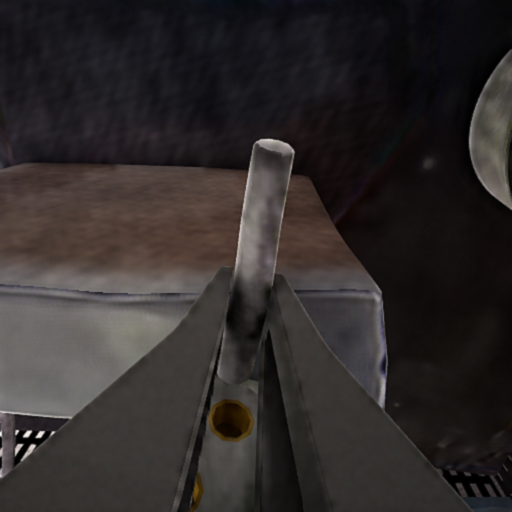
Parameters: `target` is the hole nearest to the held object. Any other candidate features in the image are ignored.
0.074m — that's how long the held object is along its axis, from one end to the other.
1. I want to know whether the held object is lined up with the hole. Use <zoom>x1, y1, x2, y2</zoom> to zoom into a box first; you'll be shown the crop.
<zoom>130, 300, 330, 500</zoom>
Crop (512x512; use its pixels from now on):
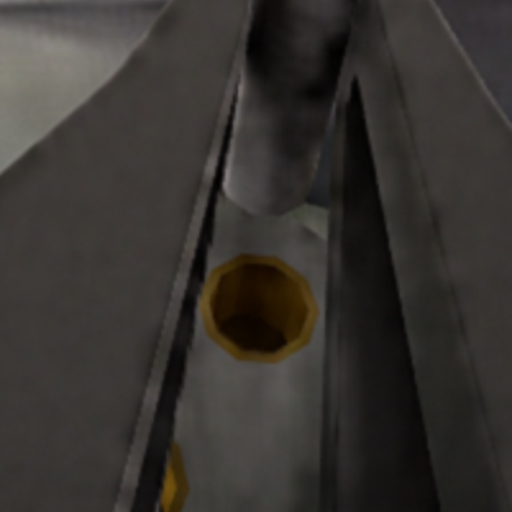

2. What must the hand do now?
Shift the held object 2.8 mm to the right and 7.6 mm nearer to the camera. Then slide it straight in.
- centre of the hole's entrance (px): (258, 306)
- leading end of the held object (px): (265, 180)
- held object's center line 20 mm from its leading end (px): (287, 73)
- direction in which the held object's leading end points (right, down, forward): [-0.16, 0.79, 0.60]
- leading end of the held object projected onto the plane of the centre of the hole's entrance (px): (250, 247)
